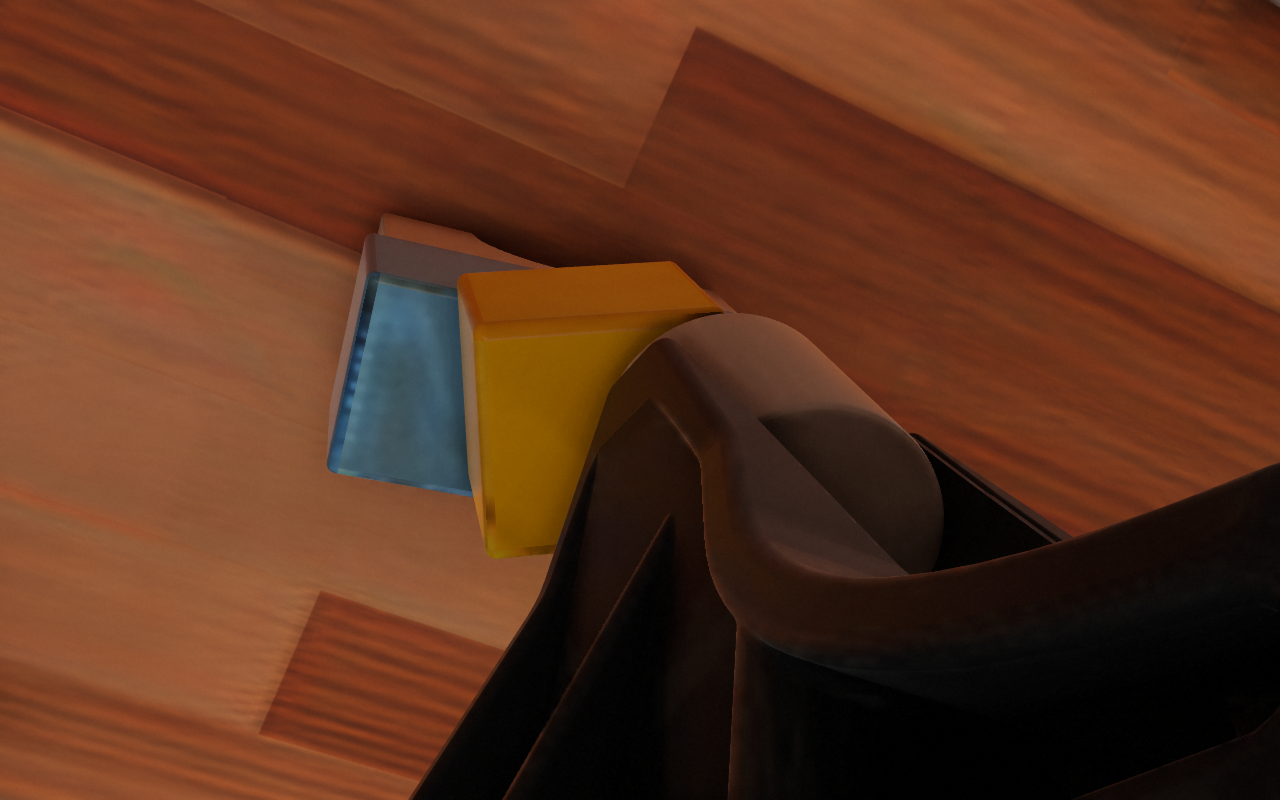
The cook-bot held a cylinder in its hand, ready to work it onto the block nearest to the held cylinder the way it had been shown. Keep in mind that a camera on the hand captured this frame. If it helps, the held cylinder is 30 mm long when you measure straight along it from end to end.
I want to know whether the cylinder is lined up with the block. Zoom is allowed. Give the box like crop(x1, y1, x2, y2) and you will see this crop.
crop(240, 70, 970, 800)
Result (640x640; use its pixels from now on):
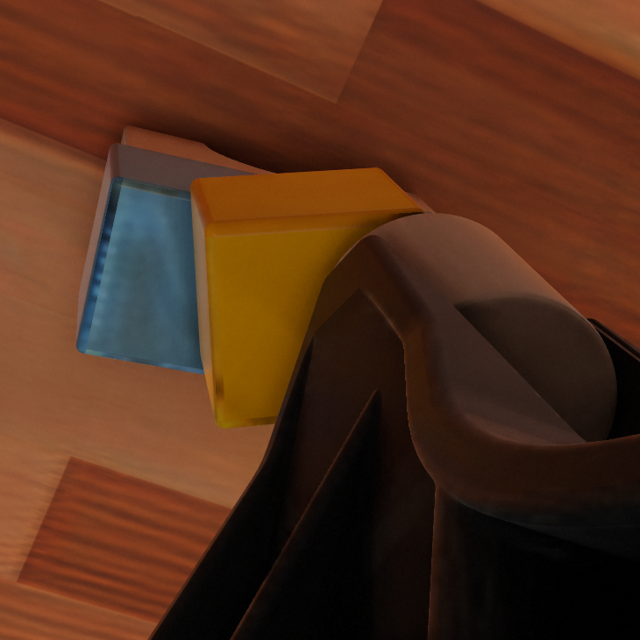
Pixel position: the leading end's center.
(422, 316)
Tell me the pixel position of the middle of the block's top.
(321, 323)
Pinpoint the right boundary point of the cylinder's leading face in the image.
(526, 308)
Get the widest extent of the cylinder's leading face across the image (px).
219
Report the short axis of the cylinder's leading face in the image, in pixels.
195
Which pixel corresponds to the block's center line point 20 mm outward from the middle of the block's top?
(349, 377)
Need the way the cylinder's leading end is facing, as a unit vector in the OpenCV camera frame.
[-0.22, -0.35, 0.91]
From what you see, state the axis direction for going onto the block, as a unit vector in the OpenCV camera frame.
[-0.19, -0.30, 0.94]
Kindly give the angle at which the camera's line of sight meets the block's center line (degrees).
21
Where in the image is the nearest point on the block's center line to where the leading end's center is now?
(327, 333)
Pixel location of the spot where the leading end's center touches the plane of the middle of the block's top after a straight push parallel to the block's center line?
(414, 306)
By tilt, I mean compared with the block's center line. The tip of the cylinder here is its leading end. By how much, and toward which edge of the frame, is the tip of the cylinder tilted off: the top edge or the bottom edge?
3° toward the top edge
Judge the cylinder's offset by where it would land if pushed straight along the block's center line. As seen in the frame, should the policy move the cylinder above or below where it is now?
Below
